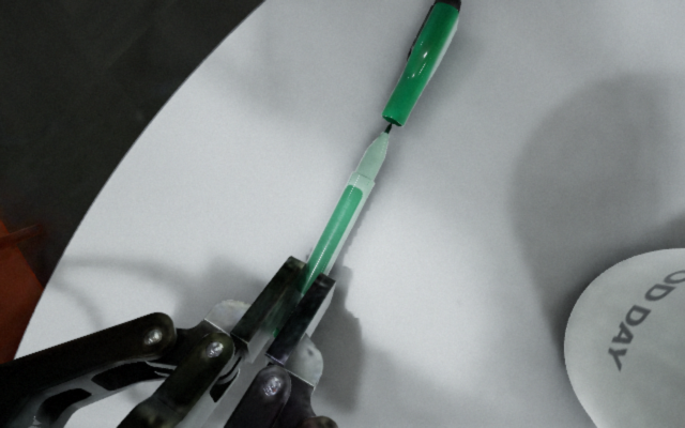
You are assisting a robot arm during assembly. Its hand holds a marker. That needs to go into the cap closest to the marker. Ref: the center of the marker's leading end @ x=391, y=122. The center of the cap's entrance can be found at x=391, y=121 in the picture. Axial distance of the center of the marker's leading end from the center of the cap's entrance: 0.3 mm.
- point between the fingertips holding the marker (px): x=311, y=279
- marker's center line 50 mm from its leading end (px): x=336, y=231
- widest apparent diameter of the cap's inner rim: 22 px
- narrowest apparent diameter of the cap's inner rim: 4 px
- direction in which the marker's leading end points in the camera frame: [0.45, -0.89, -0.06]
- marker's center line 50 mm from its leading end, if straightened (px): x=336, y=230
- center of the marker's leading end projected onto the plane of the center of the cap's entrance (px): x=392, y=121

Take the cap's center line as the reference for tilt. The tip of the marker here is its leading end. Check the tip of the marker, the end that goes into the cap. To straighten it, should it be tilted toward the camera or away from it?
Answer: Toward the camera

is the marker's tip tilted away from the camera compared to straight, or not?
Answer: yes

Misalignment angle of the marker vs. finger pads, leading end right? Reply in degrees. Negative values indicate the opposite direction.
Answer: 0

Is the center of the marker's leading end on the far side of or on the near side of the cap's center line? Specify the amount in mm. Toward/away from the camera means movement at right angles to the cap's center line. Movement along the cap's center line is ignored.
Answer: Can't tell exactly from this view: somewhere between 2 mm to the near side and 8 mm to the far side. A closer look or another angle would help.
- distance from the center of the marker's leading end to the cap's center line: 1 mm
